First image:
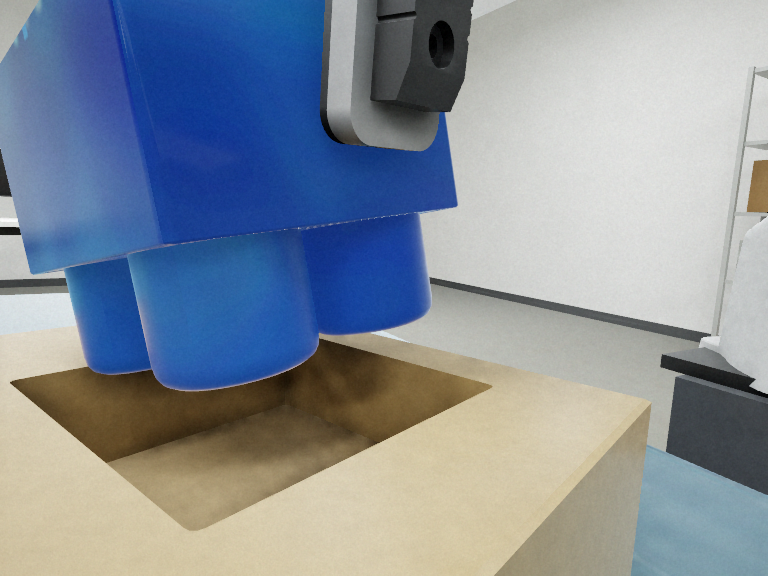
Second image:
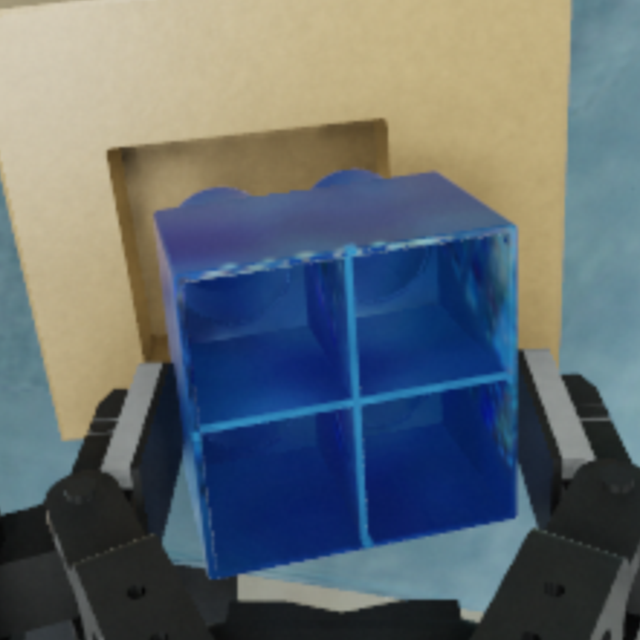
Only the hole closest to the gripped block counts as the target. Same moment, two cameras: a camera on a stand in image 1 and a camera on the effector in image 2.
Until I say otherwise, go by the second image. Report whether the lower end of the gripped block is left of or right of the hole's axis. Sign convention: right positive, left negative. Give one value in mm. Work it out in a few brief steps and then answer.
Leading end at (287,288), hole at (260,258)
Gap along the axis ≈ 6.7 mm
Pushed straight in, it lands at (286,275)
Its miss has a component of 23.6 px right
Scale that way ≈ 3.98 px/mm
Offset = 23.6 / 3.98 = 5.9 mm
Final answer: 5.9
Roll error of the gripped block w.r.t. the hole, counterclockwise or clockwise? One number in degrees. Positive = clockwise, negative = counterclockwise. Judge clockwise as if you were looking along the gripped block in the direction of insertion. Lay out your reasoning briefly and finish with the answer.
Across its leading end, its midline runs from (172,306) to (399,271)
Matched to the hole, that would run from (172,310) to (399,267)
So it's rolled about 2° clockwise
Final answer: 2
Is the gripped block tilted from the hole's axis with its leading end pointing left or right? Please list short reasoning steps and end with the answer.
Leading end at (287,288)
50 mm back along its center line: (345,384)
If it were straight, that would be at (305,414)
The difference has a component of 43.4 px right
At about 5.11 px/mm, that's 43.4 / 5.11 = 8.5 mm
Its back end leans asin(8.5 / 50) = 10° that way, so its leading end points left
Final answer: left
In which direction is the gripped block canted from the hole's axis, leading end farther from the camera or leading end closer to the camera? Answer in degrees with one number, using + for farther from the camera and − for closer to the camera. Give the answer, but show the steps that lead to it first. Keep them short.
Leading end at (287,288)
50 mm back along its center line: (345,384)
If it were straight, that would be at (305,414)
The difference has a component of 22.1 px closer to the camera
At about 4.17 px/mm, that's 22.1 / 4.17 = 5.3 mm
Its back end leans asin(5.3 / 50) = 6° that way, so its leading end points farther from the camera
Final answer: 6
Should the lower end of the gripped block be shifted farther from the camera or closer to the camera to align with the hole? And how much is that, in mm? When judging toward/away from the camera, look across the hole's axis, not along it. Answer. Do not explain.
closer, 5.7 mm
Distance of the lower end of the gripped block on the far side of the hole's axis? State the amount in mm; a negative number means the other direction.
5.7
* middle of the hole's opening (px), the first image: (262,383)
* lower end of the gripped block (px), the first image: (267,340)
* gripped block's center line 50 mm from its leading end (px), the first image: (222,100)
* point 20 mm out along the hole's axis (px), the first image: (263,283)
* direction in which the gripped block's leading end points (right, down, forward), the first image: [0.16, 0.98, 0.11]
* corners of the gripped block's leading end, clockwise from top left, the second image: (158,193), (394,161), (403,373), (184,411)
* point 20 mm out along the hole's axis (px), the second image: (263,298)
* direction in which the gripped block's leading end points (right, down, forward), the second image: [-0.18, -0.28, 0.94]
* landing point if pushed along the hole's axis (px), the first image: (267,370)
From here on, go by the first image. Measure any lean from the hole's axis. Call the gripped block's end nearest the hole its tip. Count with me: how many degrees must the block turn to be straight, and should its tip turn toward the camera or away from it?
4 degrees, away from the camera.
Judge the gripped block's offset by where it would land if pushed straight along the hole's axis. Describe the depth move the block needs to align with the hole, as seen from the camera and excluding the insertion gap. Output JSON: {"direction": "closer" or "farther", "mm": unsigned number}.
{"direction": "closer", "mm": 8.2}
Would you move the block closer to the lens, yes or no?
Yes
